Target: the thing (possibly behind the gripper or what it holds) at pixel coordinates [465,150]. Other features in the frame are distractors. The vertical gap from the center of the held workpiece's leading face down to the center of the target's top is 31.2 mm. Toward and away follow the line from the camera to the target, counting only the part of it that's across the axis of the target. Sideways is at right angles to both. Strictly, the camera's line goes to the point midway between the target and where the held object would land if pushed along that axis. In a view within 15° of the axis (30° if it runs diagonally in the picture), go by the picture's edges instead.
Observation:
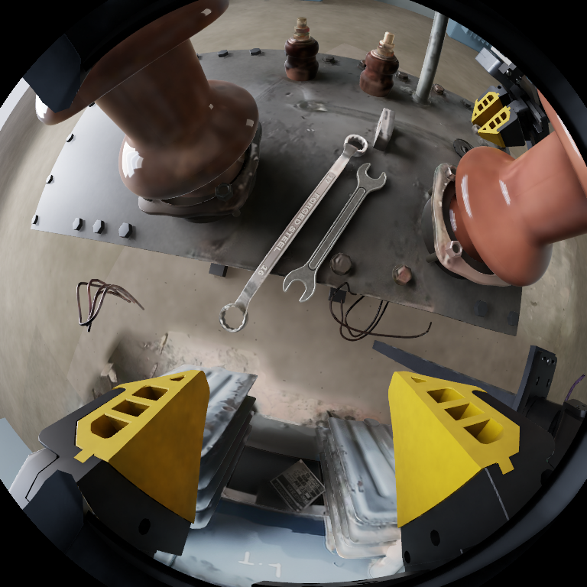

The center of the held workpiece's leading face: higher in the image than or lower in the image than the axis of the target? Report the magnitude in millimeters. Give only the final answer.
8 mm higher
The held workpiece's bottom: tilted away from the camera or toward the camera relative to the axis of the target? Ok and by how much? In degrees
Unclear from this view: probably between 9° toward and 18° away. I'd look again from closer, or from another side.
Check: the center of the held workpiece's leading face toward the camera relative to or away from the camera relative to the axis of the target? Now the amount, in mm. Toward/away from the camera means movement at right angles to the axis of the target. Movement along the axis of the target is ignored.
Hard to tell from this view: probably between 11 mm away and 23 mm away. I'd look again from closer, or from another side.
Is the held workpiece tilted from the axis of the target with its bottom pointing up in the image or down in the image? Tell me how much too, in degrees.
Hard to tell from this view: somewhere between 12° up and 16° down. A closer look or another angle would help.
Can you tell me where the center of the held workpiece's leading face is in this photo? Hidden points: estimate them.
(475, 131)
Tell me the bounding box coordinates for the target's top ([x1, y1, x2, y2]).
[453, 138, 477, 162]
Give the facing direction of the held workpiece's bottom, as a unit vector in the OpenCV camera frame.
[-0.07, 0.04, 1.00]
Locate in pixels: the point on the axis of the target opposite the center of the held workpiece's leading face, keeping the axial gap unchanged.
(477, 138)
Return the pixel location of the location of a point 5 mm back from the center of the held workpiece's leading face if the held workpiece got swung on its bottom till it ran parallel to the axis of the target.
(477, 129)
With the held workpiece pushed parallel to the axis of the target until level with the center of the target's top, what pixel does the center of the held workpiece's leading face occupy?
(465, 142)
